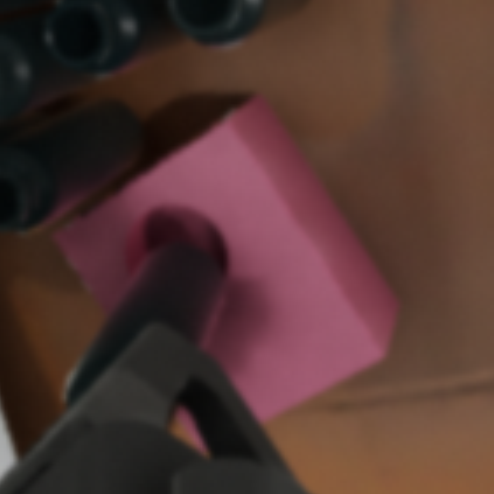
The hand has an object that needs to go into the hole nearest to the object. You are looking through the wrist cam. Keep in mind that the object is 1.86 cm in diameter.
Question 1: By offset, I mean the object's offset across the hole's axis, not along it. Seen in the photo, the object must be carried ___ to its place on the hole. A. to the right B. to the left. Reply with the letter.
B
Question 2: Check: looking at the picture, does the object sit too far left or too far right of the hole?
Too far right
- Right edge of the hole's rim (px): (228, 262)
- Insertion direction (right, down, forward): [0.33, -0.28, 0.90]
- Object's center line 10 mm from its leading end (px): (171, 302)
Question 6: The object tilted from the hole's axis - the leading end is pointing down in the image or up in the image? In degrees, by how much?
3.0° up
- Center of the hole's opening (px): (175, 256)
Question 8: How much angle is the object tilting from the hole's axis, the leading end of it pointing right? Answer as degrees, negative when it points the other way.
-4.9
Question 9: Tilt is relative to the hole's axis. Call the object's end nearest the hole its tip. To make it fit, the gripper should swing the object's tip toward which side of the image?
Right
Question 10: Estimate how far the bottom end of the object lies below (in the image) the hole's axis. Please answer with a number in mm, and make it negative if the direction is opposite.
4
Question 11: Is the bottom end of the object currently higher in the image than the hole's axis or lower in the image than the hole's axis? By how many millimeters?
4 mm lower
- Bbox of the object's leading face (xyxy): [137, 241, 226, 325]
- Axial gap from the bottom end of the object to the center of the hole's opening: 5 mm
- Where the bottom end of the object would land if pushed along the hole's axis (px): (188, 276)
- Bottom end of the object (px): (181, 284)
